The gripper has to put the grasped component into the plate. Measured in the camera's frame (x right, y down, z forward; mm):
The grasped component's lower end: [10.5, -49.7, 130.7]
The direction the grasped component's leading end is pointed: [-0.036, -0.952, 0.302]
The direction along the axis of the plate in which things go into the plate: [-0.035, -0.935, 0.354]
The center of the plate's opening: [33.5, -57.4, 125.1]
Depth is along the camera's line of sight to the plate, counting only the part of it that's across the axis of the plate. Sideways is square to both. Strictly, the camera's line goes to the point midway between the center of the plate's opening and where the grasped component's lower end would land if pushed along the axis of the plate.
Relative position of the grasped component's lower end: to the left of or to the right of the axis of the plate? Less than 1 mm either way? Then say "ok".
Left

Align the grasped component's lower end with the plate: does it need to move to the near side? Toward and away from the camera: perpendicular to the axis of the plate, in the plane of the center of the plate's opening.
Yes

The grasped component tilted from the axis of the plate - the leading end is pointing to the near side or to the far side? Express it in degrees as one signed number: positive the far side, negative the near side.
-3

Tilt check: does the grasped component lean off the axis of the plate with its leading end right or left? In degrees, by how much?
1° right
